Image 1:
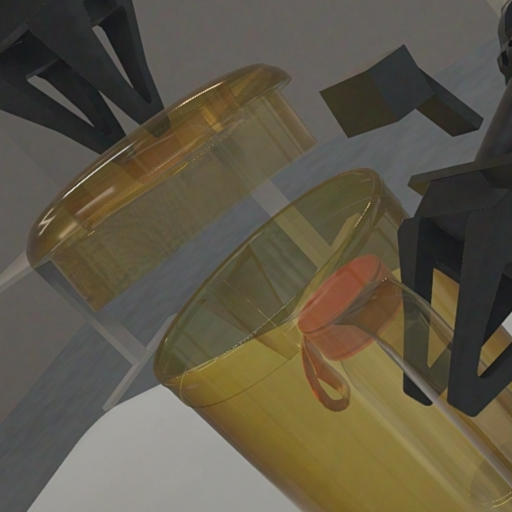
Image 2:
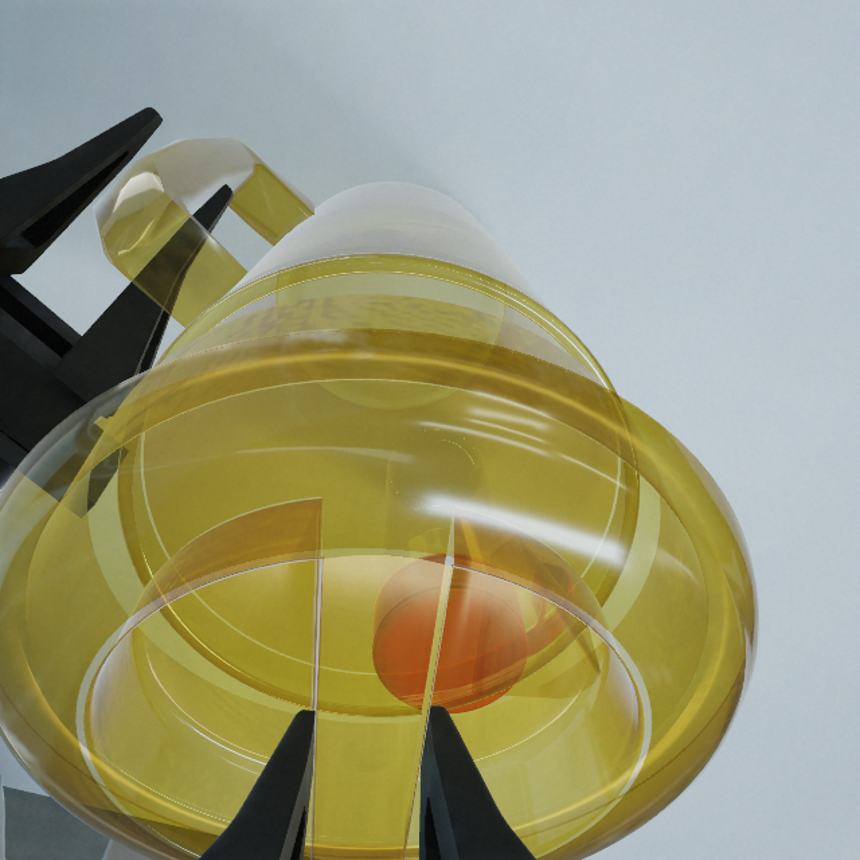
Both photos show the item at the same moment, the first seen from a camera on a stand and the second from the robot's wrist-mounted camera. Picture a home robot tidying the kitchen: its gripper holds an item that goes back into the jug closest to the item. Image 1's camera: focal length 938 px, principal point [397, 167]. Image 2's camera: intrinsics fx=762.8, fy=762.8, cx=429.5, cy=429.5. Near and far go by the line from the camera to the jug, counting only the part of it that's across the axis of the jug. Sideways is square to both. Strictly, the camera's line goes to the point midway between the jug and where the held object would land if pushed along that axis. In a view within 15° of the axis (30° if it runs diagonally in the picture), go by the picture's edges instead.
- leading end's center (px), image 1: [209, 224]
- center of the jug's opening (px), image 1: [263, 266]
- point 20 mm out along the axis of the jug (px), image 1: [237, 238]
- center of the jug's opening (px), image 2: [381, 519]
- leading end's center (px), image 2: [378, 553]
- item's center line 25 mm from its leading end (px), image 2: [374, 636]
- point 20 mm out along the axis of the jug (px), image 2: [380, 557]
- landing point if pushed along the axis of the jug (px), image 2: [382, 481]
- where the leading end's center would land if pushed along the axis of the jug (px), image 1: [259, 278]
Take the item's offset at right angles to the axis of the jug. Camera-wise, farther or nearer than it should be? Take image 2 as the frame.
Nearer
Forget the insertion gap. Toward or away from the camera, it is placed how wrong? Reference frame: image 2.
Too much toward the camera
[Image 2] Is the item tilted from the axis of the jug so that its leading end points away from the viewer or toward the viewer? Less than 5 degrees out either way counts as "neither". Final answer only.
toward
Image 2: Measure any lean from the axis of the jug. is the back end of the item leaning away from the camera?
yes
